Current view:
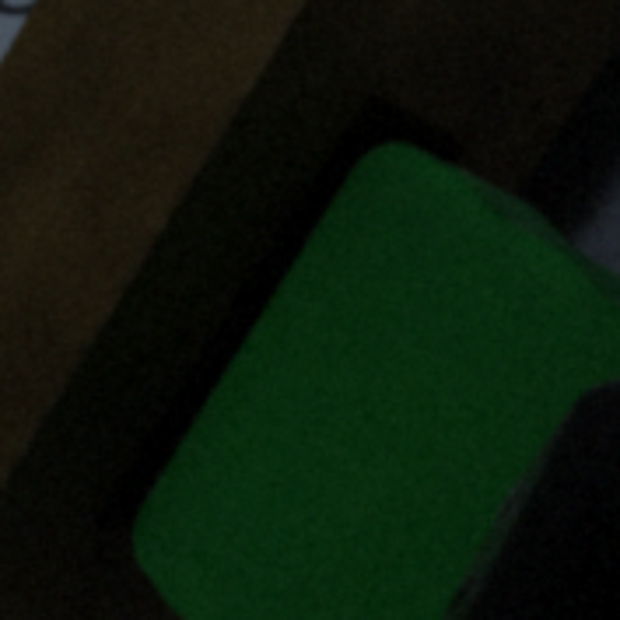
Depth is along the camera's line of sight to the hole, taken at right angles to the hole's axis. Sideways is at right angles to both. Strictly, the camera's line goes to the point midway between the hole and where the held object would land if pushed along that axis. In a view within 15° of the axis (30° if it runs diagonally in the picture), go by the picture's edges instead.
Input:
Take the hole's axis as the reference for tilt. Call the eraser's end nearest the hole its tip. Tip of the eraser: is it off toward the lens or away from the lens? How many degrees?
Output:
Away from the lens, 4°
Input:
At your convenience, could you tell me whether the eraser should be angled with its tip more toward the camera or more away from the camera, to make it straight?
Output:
Toward
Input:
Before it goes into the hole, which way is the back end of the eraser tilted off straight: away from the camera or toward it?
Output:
The back end is tilted 4° toward the camera.
